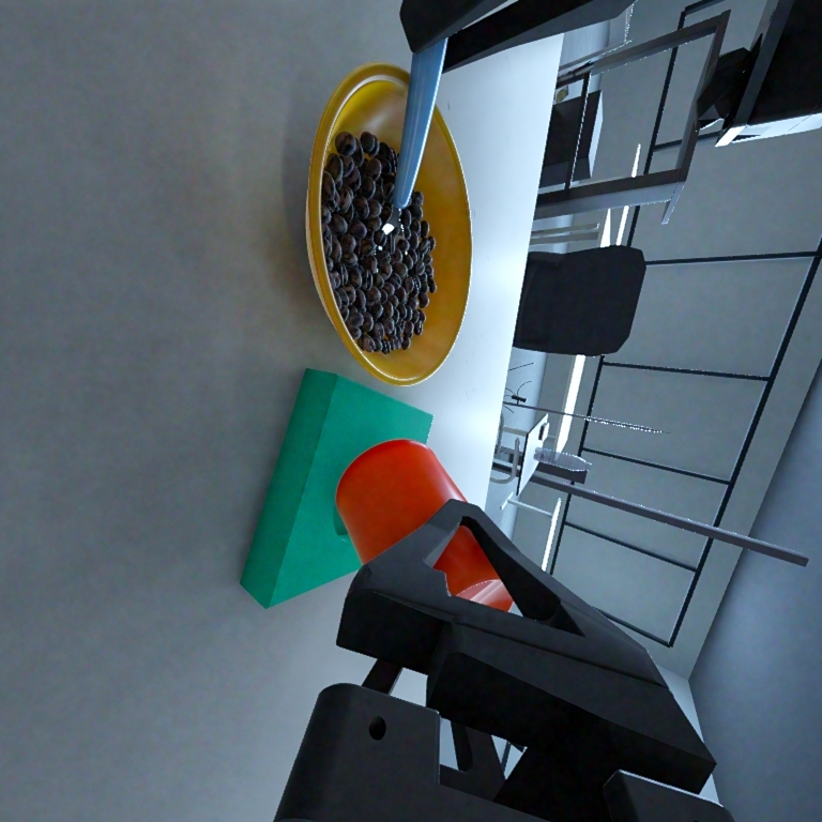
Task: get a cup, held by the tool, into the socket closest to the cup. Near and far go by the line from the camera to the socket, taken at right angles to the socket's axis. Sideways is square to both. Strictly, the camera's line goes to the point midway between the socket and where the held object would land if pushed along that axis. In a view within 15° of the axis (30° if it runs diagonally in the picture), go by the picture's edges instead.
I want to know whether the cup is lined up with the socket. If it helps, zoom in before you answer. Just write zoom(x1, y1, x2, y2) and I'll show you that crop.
zoom(240, 340, 610, 710)
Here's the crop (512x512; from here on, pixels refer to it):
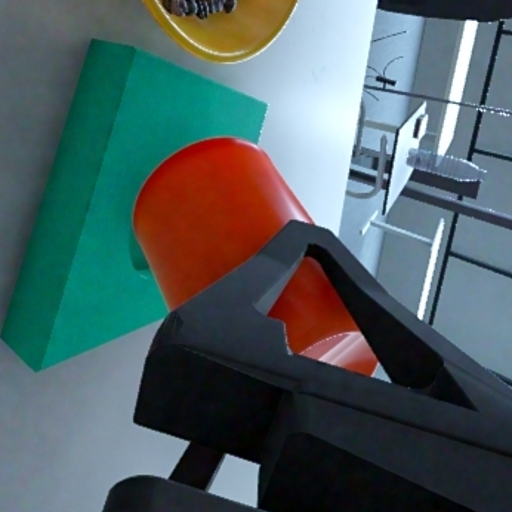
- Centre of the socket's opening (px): [180, 212]
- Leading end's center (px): [209, 203]
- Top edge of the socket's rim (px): [207, 152]
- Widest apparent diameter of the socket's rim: 141 px
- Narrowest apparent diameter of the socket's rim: 75 px
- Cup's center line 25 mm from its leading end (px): [230, 240]
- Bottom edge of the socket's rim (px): [150, 279]
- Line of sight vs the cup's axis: 43.5°
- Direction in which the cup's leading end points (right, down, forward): [-0.40, -0.39, 0.83]
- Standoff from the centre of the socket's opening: 26.9 mm
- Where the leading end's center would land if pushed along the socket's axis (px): [166, 185]

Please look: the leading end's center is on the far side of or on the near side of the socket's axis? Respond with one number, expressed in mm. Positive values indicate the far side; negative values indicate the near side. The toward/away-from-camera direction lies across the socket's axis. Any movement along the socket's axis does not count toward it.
-21.3

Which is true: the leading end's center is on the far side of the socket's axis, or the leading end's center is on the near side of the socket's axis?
Near side

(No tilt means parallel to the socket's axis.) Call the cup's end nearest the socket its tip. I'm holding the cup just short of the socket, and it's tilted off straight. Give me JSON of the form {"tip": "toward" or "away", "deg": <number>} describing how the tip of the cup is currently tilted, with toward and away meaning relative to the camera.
{"tip": "away", "deg": 21.3}

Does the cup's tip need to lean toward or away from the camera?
It needs to lean toward the camera.
